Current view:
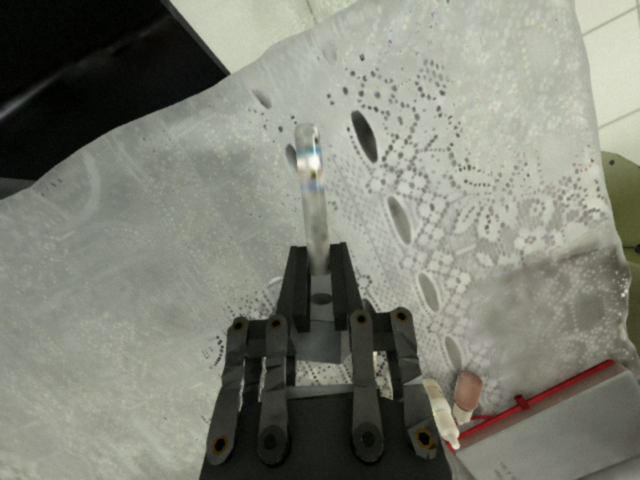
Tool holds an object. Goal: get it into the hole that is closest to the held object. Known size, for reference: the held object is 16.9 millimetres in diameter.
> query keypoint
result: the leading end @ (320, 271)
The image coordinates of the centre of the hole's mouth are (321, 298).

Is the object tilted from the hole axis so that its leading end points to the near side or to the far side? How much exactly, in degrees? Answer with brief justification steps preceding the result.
If it were straight, the object would be seen about 67° from end-on
It's seen about 63° from end-on
Its tail end leans 67 - 63 = 4° to the near side, so its leading end points to the far side
=> far side, 4°
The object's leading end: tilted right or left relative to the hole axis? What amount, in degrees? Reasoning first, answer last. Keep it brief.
Leading end at (320, 271)
50 mm back along its center line: (314, 204)
If it were straight, that would be at (319, 202)
The difference has a component of 5.8 px left
At about 1.49 px/mm, that's 5.8 / 1.49 = 3.9 mm
Its tail end leans asin(3.9 / 50) = 4° that way, so its leading end points right
=> right, 4°
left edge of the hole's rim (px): (309, 298)
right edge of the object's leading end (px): (332, 270)
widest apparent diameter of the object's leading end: 23 px
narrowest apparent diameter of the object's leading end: 11 px
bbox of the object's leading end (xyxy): [309, 266, 332, 276]
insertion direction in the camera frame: [0.01, 0.96, 0.27]
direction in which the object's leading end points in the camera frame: [0.09, 0.94, 0.33]
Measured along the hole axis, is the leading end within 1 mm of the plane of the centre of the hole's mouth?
no
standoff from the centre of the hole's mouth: 21.9 mm
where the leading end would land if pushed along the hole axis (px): (321, 297)
